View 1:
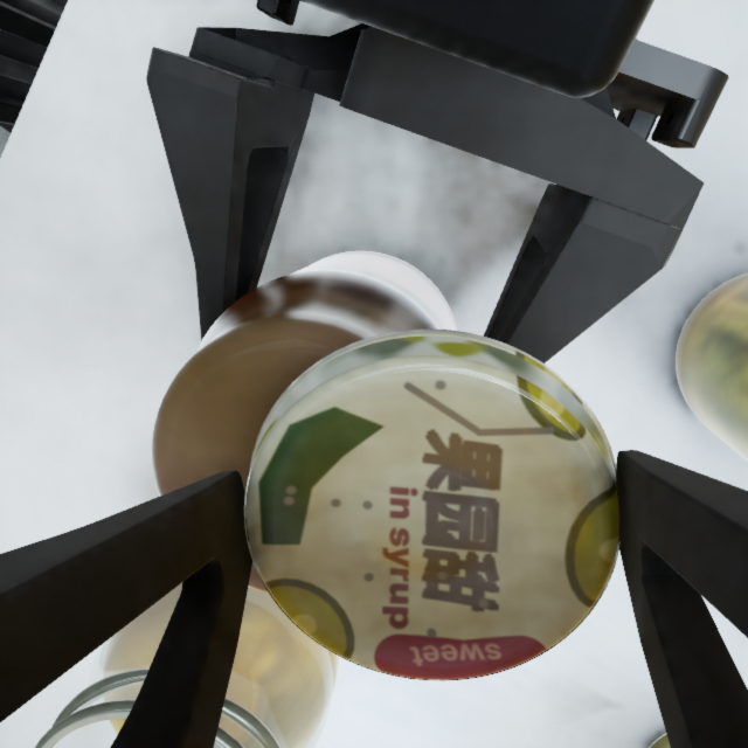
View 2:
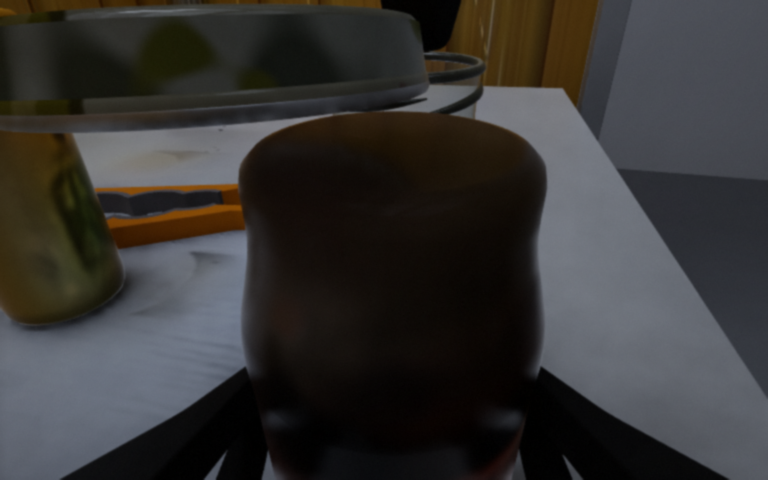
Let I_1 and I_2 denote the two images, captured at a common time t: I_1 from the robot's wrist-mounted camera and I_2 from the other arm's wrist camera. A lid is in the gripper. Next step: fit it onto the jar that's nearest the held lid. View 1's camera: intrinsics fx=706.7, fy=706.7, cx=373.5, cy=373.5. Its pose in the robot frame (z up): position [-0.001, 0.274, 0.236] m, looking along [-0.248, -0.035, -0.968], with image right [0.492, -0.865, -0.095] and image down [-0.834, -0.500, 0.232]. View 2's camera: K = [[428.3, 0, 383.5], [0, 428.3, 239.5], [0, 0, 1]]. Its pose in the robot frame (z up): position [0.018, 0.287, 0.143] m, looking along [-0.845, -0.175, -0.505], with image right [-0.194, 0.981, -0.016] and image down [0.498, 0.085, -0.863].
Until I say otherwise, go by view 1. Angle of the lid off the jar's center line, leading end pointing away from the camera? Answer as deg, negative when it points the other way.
-7

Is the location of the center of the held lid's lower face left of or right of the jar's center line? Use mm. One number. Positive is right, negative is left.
24.0

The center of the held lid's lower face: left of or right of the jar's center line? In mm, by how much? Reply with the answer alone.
Right, 24.0 mm
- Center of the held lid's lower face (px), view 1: (429, 501)
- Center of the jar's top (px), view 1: (289, 472)
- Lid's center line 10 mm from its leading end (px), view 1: (427, 536)
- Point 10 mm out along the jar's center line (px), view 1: (276, 494)
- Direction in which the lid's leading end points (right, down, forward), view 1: [0.10, -0.35, 0.93]
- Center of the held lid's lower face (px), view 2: (233, 99)
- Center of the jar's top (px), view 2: (391, 141)
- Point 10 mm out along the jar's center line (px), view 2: (390, 81)
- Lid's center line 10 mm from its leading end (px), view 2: (219, 25)
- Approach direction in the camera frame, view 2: [0.02, 0.86, 0.50]
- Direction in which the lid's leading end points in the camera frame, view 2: [0.04, 0.92, 0.40]
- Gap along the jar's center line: 9.0 mm
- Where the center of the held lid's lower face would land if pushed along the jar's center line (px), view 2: (243, 157)
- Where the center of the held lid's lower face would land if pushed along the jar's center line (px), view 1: (430, 480)
